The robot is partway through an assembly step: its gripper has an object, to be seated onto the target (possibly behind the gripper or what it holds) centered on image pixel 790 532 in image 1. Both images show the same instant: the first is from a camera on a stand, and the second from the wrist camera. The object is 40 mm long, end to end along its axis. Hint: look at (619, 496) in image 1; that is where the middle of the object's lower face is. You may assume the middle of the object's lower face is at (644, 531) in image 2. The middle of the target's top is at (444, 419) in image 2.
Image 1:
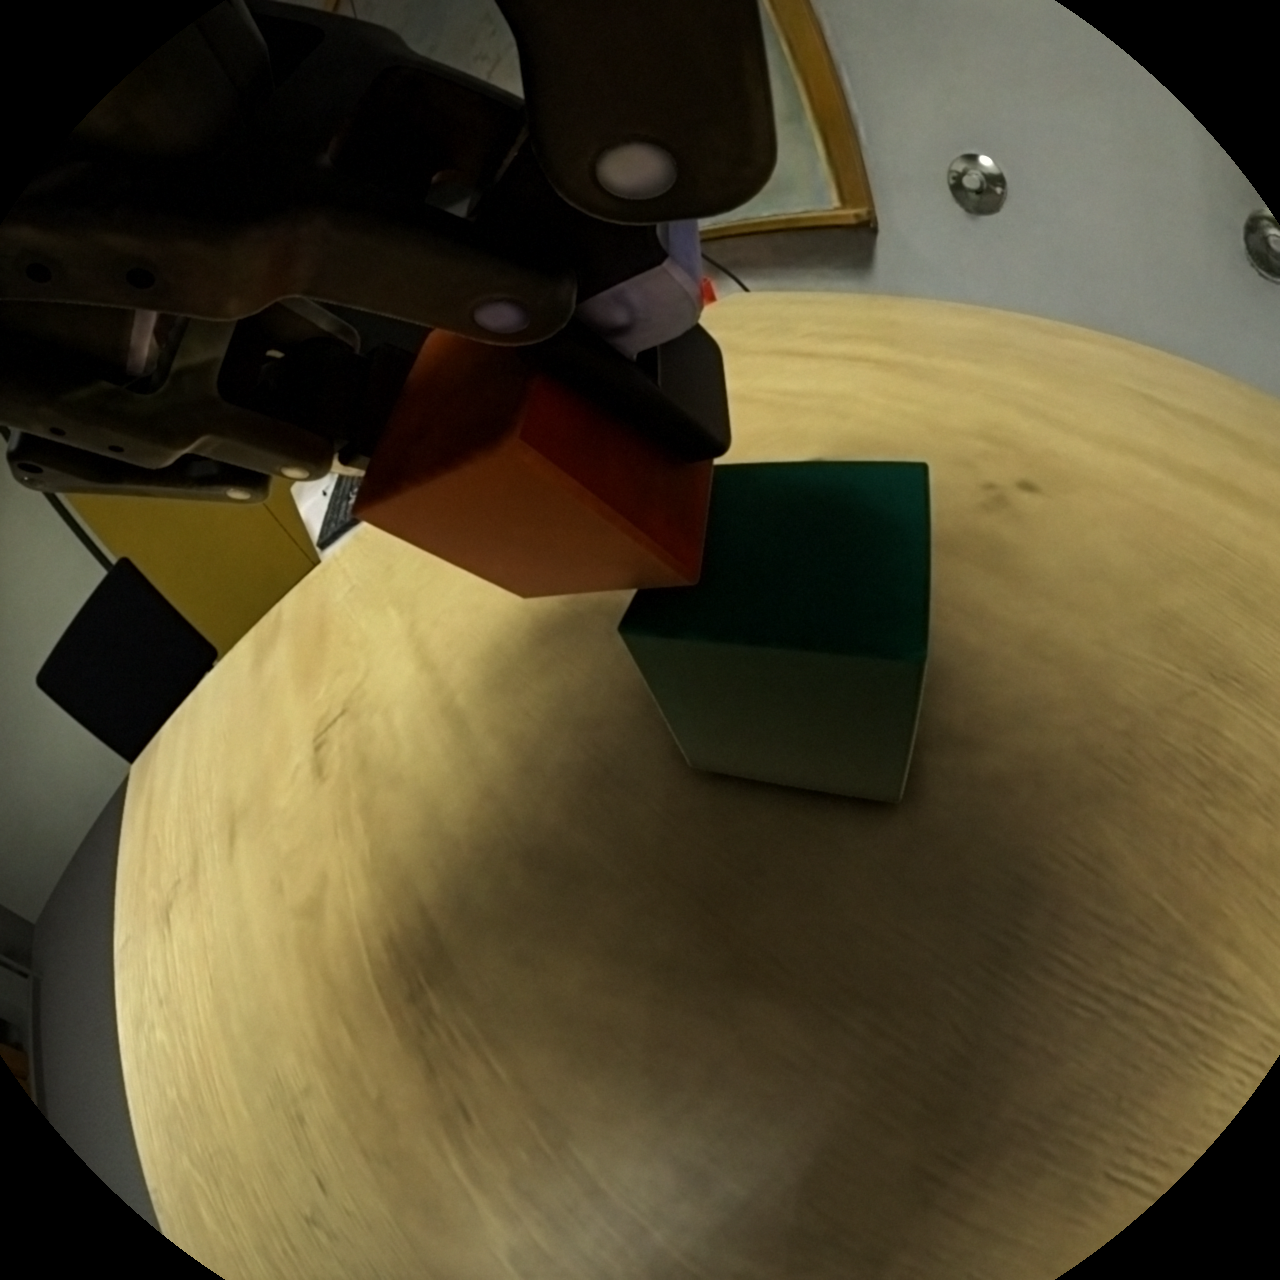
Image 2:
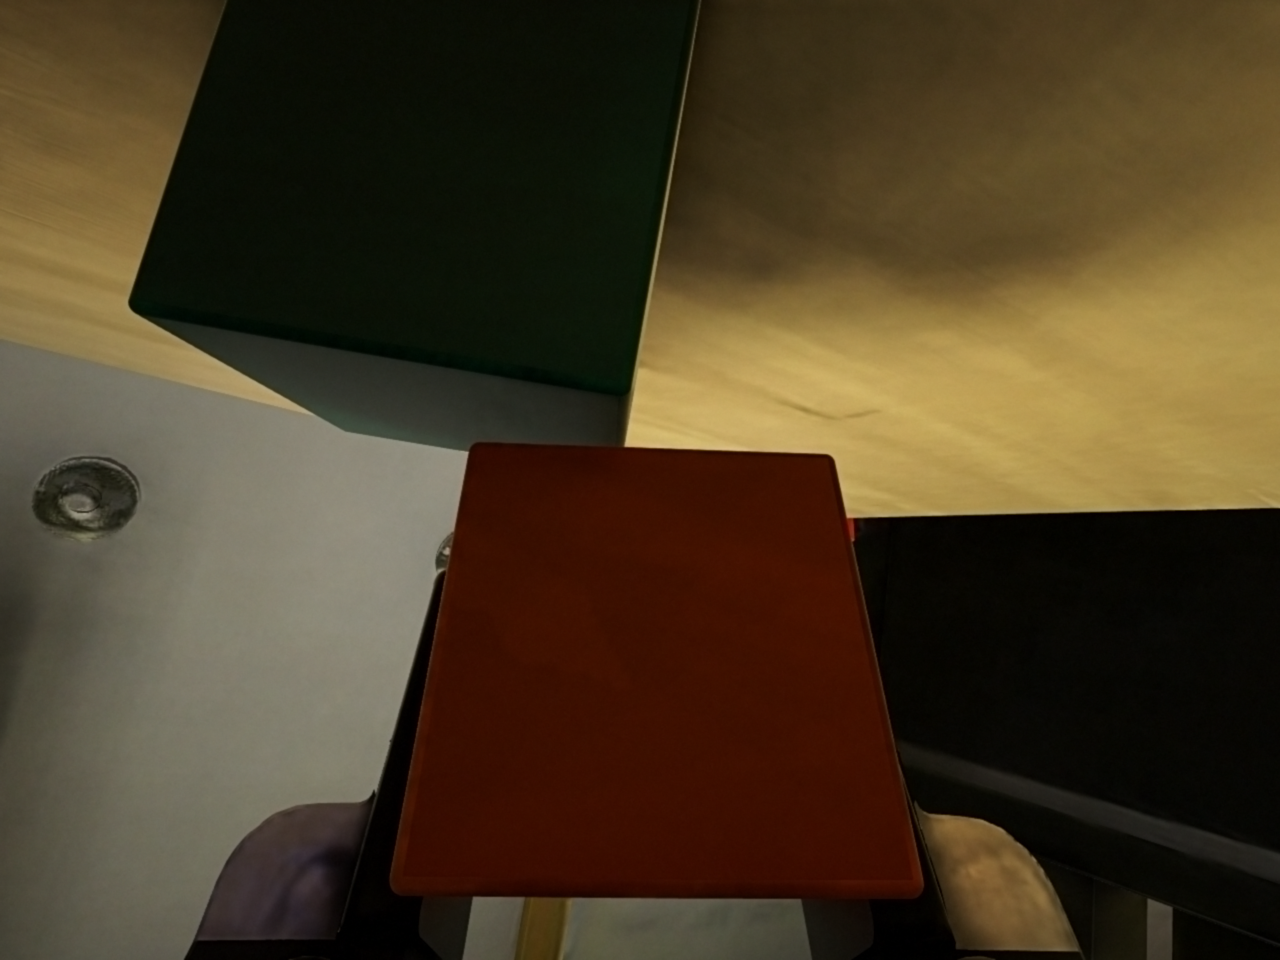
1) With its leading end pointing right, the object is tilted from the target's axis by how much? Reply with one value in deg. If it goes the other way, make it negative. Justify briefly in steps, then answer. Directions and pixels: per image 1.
Leading end at (619, 496)
30 mm back along its center line: (502, 404)
If it were straight, that would be at (553, 350)
The difference has a component of 56.6 px left
At about 6.4 px/mm, that's 56.6 / 6.4 = 8.8 mm
Its back end leans asin(8.8 / 30) = 17° that way, so its leading end points right
Answer: 17
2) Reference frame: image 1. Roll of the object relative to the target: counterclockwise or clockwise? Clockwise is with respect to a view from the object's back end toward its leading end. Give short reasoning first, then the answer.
Across its leading end, its midline runs from (600, 594) to (636, 414)
Matched to the target, that would run from (597, 594) to (639, 414)
So it's rolled about 2° counterclockwise
Answer: counterclockwise
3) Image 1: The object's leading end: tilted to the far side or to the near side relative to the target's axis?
far side
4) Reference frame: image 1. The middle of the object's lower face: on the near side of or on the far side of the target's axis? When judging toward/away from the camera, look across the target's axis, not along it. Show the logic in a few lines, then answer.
Image 1: leading end at (619, 496), target at (790, 532)
Image 2: leading end at (644, 531), target at (444, 419)
Let g be the gap along the axis, d the offset away from image 1's camera, and s the offset to the right in image 1
s ≈ -27.2 mm
In image 1 it looks 12.6 mm out along the axis: 0.79 g + 0.61 d + 0.11 s = 12.6
In image 2 it looks 27.5 mm across the axis (right is positive): 0.71 d - 0.7 s = 27.5
Solving: g = 10.5 mm, d = 11.9 mm
Answer: far side
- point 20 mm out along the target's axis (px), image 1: (768, 433)
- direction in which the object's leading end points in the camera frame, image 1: [0.55, 0.28, 0.78]
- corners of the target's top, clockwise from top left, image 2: (116, 306), (630, 395), (619, 479), (342, 433)
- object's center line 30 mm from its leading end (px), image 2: (643, 782)
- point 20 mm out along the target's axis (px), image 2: (412, 563)
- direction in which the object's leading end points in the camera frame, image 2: [0.01, -0.84, 0.55]
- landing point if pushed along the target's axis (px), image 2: (656, 451)
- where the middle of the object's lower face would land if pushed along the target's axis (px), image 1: (639, 540)
